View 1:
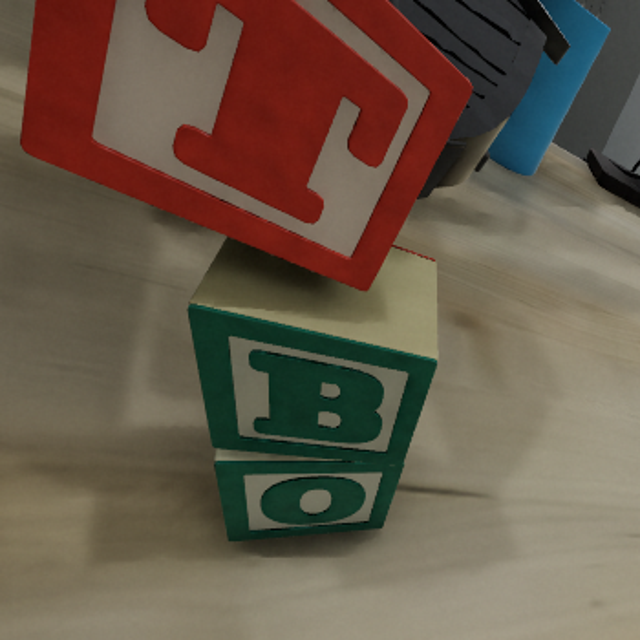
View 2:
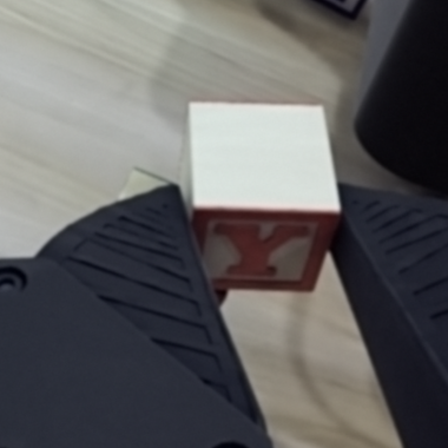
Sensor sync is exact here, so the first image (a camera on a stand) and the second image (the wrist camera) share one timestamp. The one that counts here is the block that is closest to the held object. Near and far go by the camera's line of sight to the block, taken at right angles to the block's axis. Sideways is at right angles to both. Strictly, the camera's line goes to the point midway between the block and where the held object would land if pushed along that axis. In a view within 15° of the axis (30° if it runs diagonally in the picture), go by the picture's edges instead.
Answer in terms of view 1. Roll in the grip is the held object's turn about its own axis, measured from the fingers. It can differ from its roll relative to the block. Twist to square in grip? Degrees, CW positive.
-5.1°
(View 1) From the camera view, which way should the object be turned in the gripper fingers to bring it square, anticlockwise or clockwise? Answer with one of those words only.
anticlockwise
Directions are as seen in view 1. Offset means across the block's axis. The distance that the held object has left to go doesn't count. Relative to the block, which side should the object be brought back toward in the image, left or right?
Right
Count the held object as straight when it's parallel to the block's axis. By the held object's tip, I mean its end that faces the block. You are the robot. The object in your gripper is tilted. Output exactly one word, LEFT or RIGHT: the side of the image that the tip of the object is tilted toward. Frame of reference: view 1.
LEFT
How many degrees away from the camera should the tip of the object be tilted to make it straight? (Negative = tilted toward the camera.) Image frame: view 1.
8.6°
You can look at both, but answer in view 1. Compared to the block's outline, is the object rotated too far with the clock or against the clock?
against
